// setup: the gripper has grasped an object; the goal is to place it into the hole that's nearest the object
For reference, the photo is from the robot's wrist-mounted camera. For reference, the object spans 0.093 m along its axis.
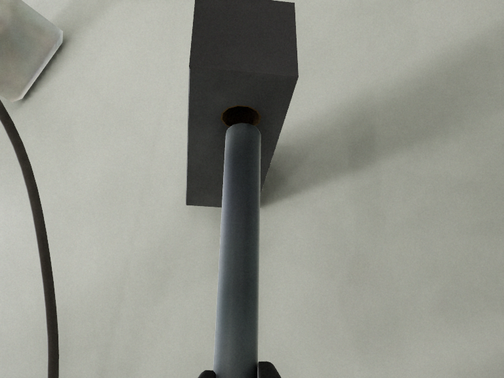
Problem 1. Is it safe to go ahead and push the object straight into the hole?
No. Shift the object 0.8 mm to the left and 2.3 mm toward the viewer. Then push it straight in.

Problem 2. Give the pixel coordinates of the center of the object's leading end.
[243, 130]

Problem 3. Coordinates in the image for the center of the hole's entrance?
[240, 117]

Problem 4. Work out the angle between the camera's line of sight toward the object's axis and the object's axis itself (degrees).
56

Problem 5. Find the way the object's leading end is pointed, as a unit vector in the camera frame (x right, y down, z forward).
[0.02, -0.89, 0.46]

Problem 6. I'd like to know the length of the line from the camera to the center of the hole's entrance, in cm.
13.5 cm

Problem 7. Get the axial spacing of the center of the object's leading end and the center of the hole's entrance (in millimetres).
2.8

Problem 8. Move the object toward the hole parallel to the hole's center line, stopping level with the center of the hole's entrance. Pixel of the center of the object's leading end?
[243, 122]
